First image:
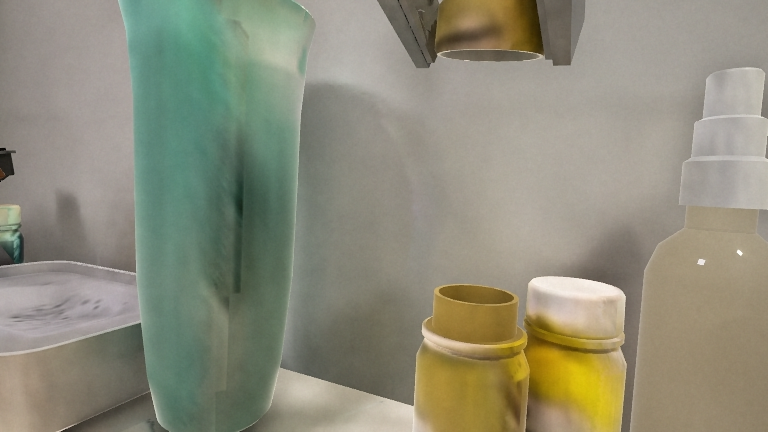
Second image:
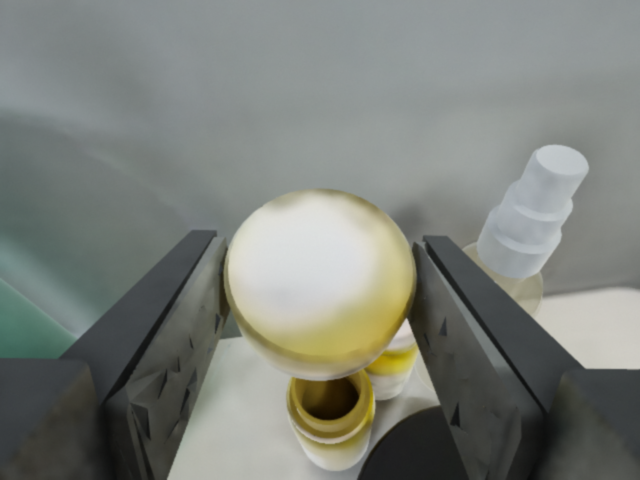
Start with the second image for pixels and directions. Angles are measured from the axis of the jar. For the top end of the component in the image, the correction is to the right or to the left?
left

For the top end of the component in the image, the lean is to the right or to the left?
right

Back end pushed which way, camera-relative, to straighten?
Away from the camera.

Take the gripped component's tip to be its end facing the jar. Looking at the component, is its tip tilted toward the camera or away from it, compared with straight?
away

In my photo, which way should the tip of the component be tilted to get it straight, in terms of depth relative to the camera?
Toward the camera

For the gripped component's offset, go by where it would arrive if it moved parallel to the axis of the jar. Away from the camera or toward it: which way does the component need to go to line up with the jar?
away

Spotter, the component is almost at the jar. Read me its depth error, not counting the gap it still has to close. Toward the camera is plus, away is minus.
+5.6 mm

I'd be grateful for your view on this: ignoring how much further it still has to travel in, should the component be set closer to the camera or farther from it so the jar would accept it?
farther

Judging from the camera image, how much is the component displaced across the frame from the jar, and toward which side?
0.7 mm toward the right
